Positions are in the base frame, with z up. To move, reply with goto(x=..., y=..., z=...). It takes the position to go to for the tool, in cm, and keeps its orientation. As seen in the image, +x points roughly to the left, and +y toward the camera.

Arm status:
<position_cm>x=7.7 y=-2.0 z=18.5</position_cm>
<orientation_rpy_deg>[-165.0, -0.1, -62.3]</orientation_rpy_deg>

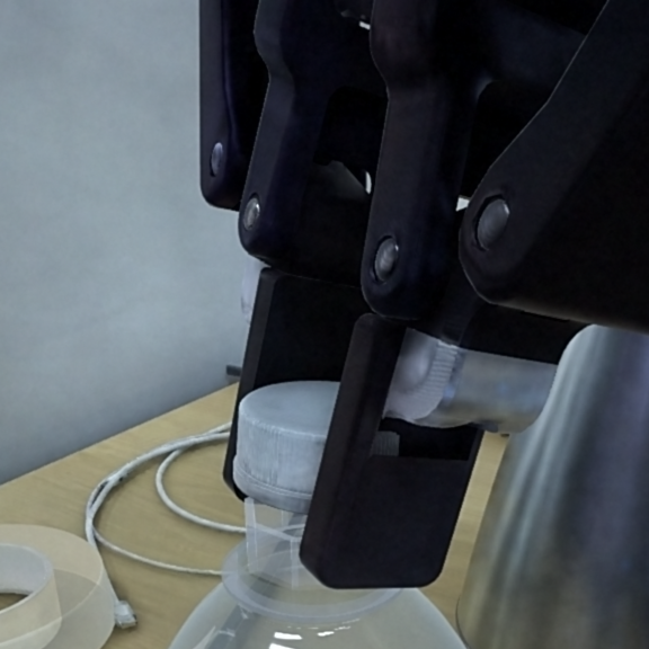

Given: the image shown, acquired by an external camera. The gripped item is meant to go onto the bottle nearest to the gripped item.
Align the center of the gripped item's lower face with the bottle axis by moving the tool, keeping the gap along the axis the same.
goto(x=7.9, y=-1.8, z=18.5)
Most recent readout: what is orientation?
[-165.0, -0.1, -62.3]
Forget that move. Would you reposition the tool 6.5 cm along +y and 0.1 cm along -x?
goto(x=7.6, y=4.5, z=18.5)
